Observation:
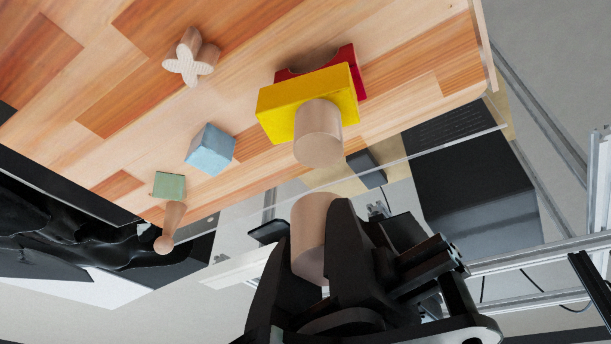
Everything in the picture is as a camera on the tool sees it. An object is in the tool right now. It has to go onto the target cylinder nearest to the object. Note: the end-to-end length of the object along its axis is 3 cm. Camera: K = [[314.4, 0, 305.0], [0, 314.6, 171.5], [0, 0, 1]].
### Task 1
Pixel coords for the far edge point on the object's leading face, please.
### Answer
(321, 233)

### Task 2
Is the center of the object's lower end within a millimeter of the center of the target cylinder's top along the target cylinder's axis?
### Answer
no

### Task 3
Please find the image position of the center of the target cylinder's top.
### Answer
(318, 151)

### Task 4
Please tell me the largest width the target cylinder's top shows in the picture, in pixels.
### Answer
52

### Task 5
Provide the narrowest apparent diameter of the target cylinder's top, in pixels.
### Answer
36

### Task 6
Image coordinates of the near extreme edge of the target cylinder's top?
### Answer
(318, 132)

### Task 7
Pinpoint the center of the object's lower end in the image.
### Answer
(320, 213)

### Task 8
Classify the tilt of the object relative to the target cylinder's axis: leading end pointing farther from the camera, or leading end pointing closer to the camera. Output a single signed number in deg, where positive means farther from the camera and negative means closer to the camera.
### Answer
10

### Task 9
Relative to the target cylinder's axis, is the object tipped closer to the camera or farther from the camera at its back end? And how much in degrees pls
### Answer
10 degrees closer

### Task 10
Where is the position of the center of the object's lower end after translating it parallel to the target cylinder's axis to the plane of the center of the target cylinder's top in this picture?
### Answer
(318, 155)

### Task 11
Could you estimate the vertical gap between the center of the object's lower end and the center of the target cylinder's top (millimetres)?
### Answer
38.4

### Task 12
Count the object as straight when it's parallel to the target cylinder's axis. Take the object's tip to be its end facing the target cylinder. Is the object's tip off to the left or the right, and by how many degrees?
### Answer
The left, 4°

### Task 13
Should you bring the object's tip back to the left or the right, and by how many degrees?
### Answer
The right, 4°

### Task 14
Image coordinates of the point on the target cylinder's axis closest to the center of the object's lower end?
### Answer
(319, 209)

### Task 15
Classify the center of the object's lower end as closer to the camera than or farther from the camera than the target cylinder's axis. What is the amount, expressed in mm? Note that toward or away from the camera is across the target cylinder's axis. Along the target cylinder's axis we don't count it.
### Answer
3.1 mm farther

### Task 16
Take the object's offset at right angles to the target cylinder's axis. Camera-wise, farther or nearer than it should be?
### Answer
Farther
